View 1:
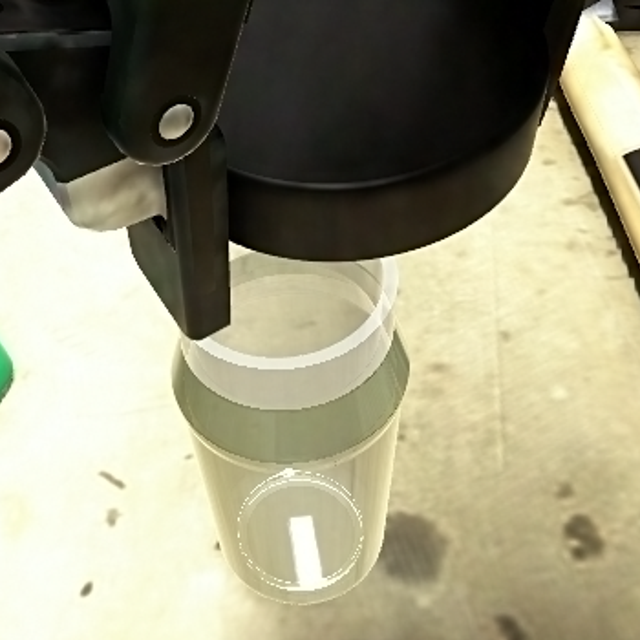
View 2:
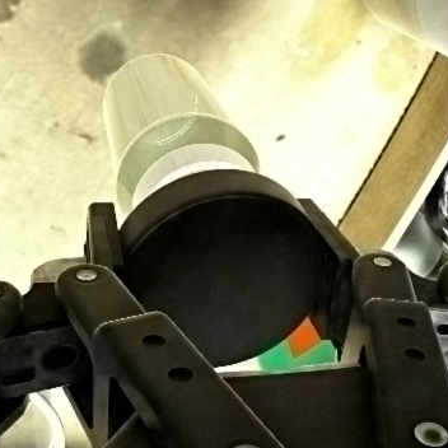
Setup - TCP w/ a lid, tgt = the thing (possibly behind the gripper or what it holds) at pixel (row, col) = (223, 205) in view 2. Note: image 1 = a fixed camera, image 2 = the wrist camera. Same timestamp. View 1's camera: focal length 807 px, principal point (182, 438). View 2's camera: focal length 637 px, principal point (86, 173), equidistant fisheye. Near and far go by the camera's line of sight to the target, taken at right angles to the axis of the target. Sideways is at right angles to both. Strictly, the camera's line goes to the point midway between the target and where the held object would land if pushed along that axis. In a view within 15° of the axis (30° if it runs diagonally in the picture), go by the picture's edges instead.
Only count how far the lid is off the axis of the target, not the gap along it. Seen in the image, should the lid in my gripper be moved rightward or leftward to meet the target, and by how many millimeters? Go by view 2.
Rightward, 2 mm
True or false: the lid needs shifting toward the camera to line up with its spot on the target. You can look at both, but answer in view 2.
False
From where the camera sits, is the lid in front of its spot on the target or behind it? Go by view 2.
in front
